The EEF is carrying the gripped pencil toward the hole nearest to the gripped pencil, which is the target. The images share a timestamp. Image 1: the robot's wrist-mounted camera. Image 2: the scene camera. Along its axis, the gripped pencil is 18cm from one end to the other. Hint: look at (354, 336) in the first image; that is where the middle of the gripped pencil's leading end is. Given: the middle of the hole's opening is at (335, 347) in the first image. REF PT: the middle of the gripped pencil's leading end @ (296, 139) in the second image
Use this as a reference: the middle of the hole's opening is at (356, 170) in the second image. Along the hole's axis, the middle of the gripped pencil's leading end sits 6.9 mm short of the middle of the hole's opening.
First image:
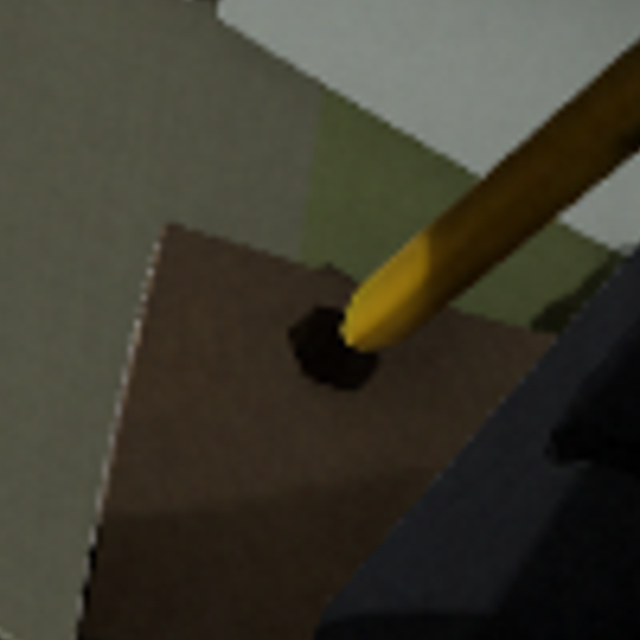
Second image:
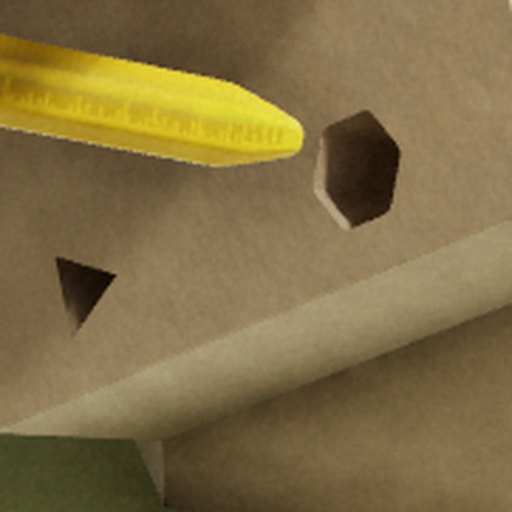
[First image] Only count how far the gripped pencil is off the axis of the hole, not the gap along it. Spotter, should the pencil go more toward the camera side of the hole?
No

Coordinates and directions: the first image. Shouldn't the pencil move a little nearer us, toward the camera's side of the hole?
No

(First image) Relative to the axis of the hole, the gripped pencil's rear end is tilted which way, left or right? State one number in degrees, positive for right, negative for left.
+13

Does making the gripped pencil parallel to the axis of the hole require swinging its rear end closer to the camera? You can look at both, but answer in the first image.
No

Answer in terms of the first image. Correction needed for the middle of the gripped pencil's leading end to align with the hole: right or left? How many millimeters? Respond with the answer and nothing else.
Left, 1.4 mm

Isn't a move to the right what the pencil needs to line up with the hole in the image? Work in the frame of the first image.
No

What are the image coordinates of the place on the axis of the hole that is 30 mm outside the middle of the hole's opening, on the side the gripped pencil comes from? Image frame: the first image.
(405, 187)

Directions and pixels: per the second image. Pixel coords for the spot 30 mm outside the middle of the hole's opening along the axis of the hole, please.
(136, 137)

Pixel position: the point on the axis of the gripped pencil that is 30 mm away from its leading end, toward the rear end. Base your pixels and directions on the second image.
(19, 84)

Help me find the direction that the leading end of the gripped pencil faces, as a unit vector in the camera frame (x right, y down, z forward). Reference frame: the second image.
[0.76, 0.06, 0.65]

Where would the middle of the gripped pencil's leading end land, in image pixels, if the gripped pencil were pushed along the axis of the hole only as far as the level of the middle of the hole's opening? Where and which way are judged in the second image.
(344, 146)

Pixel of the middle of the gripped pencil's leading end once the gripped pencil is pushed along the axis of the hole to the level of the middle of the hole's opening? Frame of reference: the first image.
(340, 369)

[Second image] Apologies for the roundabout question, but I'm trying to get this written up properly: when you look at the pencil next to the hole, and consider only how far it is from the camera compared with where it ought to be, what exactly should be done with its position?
Move it closer to the camera
